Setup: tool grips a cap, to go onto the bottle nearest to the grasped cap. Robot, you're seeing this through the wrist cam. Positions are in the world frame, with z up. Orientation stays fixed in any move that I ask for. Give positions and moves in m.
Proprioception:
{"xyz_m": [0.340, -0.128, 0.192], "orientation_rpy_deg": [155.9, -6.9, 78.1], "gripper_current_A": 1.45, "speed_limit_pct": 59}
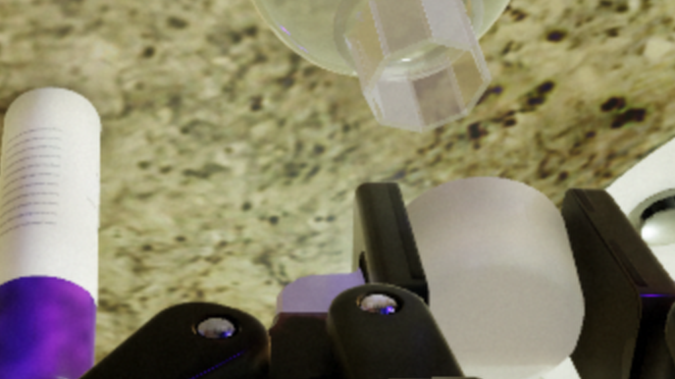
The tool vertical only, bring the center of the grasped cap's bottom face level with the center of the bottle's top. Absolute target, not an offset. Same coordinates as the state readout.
[0.340, -0.128, 0.158]
